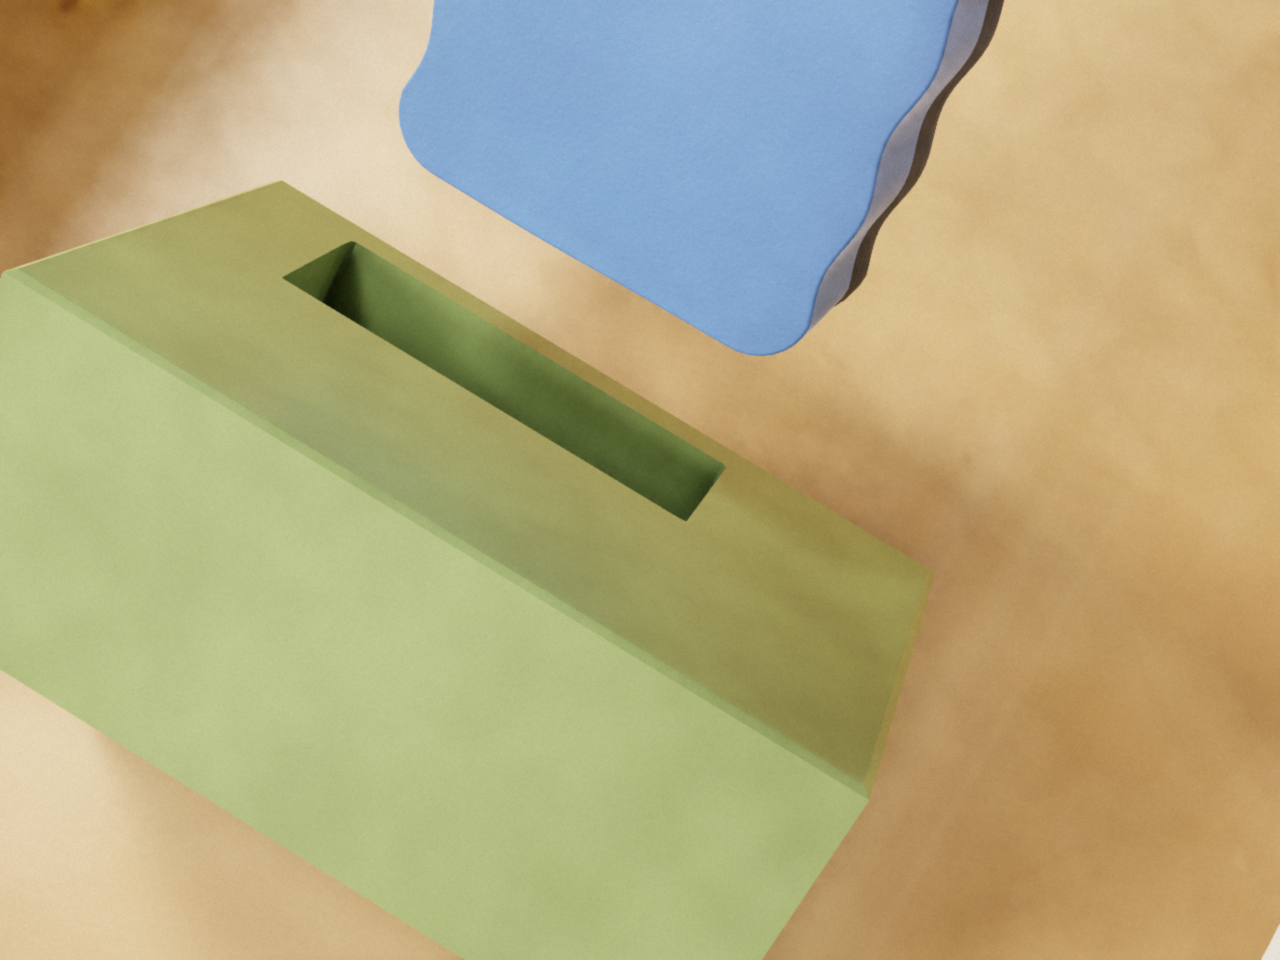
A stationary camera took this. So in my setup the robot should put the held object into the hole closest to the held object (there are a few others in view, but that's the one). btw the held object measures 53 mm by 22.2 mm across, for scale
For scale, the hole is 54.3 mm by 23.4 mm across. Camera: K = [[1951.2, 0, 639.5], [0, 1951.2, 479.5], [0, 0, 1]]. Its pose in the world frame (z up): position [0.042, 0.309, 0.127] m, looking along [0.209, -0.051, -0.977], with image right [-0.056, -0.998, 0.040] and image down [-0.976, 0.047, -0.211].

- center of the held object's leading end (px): (612, 236)
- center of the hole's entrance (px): (510, 373)
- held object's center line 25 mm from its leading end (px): (700, 39)
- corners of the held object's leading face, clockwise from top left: (395, 156), (487, 116), (820, 312), (756, 372)
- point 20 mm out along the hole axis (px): (587, 228)
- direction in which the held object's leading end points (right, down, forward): [-0.38, 0.78, 0.50]
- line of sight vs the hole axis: 70°
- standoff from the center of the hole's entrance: 21 mm
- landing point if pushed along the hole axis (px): (529, 390)

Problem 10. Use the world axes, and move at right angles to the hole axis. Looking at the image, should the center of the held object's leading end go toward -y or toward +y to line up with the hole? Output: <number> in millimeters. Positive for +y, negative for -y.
2

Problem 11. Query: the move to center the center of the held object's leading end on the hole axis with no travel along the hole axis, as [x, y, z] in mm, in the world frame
[2.5, 2.2, -1.2]

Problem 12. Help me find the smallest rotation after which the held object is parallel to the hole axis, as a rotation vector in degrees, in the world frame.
[6, 7, -2]

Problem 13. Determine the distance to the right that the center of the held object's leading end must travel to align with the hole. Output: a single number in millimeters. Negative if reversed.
-3

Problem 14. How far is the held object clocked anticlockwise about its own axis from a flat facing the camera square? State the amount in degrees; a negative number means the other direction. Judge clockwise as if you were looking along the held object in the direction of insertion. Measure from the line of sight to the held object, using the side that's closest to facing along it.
-15

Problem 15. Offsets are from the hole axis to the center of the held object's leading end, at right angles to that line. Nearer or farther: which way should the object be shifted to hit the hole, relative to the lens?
Farther

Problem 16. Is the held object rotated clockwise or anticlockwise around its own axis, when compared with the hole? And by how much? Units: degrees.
clockwise, 6°

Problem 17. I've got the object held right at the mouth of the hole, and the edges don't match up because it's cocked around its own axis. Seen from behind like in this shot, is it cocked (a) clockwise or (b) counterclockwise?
a

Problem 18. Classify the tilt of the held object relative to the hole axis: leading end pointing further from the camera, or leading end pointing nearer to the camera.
further

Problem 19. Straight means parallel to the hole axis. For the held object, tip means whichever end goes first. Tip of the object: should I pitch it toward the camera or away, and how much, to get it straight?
Toward, 9°

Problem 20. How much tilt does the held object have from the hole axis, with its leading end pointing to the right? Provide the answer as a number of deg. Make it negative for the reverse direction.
4
